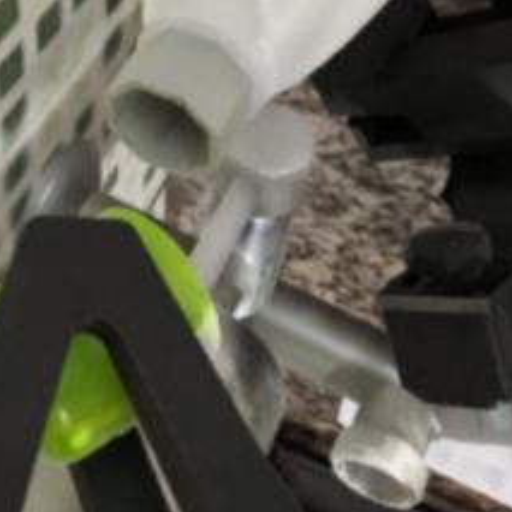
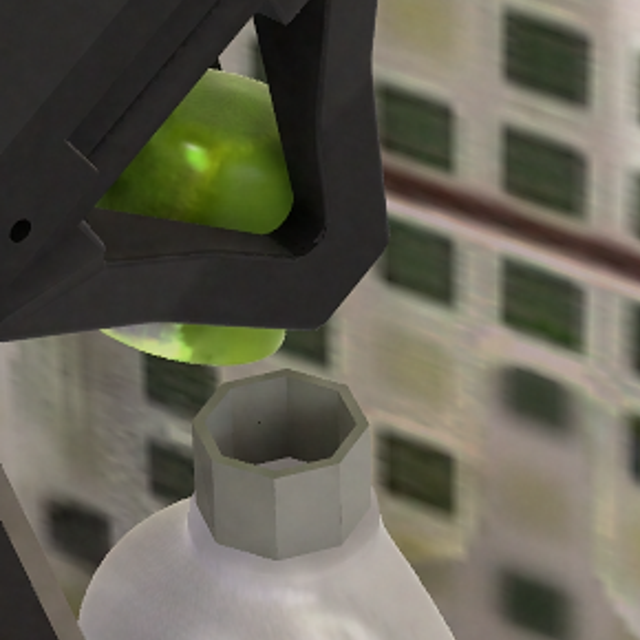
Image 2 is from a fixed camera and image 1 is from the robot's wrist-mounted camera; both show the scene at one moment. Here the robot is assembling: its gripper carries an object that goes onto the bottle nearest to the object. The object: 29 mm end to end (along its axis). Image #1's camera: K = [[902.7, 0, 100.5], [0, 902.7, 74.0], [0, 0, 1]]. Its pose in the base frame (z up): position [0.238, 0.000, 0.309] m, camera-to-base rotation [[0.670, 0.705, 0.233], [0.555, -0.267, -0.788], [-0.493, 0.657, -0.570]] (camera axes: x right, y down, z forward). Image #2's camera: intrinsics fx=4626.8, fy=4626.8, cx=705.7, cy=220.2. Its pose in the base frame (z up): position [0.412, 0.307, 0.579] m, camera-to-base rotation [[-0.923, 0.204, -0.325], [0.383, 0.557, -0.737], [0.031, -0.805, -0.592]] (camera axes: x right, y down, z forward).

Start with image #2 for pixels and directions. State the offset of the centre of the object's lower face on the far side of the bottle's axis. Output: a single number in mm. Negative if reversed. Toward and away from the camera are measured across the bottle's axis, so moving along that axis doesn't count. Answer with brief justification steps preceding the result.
Image #2: leading end at [172, 315], bottle at [281, 422]
Image #1: leading end at [156, 284], bottle at [159, 131]
Let g be the gap along the axis, d the offset away from image #2's camera, and s the offset to the right in image #2
s ≈ -12.3 mm
In image #2 it looks 12.9 mm out along the axis: 0.78 g + 0.63 d + 0.01 s = 12.9
In image #1 it looks 12.0 mm across the axis (right is positive): -0.63 d - 0.78 s = 12.0
Solving: g = 19.8 mm, d = -3.8 mm
So: -3.8

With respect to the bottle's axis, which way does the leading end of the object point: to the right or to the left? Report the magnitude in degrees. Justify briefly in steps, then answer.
Leading end at [172, 315]
20 mm back along its center line: [218, 162]
If it were straight, that would be at [165, 176]
The difference has a component of 52.6 px to the right
At about 8.79 px/mm, that's 52.6 / 8.79 = 6.0 mm
Its tail end leans asin(6.0 / 20) = 17° that way, so its leading end points to the left
So: 17° left

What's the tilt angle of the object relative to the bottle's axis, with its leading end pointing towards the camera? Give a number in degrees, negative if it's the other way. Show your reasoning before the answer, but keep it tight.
If it were straight, the object would be seen about 53° from end-on
It's seen about 67° from end-on
Its tail end leans 67 - 53 = 14° further from the camera, so its leading end points nearer to the camera
So: 14

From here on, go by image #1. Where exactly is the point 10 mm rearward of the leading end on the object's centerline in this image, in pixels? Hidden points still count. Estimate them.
[105, 321]

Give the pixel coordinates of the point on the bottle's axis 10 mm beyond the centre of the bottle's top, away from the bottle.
[129, 177]

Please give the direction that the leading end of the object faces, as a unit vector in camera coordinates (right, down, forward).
[0.76, -0.40, 0.51]

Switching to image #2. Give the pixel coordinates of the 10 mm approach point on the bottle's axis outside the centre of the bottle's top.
[279, 356]

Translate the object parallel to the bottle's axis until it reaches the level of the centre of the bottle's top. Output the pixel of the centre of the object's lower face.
[178, 447]

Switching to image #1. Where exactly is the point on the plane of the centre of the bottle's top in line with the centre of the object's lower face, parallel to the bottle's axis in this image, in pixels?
[213, 186]

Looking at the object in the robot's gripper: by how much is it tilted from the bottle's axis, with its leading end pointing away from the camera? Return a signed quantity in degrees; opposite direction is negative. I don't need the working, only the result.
2

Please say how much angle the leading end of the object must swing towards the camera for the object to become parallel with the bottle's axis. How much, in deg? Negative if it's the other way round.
2

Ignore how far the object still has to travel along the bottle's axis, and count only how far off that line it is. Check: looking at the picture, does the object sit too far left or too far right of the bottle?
Too far right

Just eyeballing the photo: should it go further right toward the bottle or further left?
It should go further left.
